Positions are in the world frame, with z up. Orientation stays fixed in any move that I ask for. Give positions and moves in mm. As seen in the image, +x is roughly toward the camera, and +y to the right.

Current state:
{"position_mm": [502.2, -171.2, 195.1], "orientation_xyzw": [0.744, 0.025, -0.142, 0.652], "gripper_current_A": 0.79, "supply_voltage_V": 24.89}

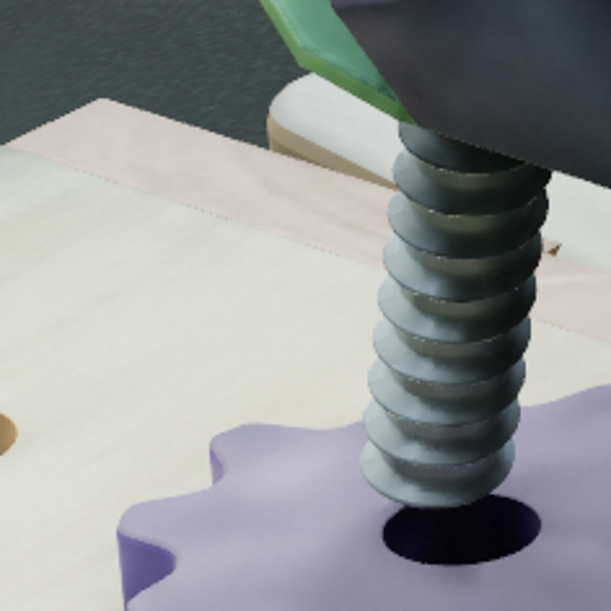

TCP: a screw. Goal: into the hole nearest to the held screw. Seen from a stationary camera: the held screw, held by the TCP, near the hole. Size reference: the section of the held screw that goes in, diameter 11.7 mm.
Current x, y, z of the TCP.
[502.2, -171.2, 195.1]
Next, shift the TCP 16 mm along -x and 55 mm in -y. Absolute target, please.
[486.2, -226.2, 195.1]
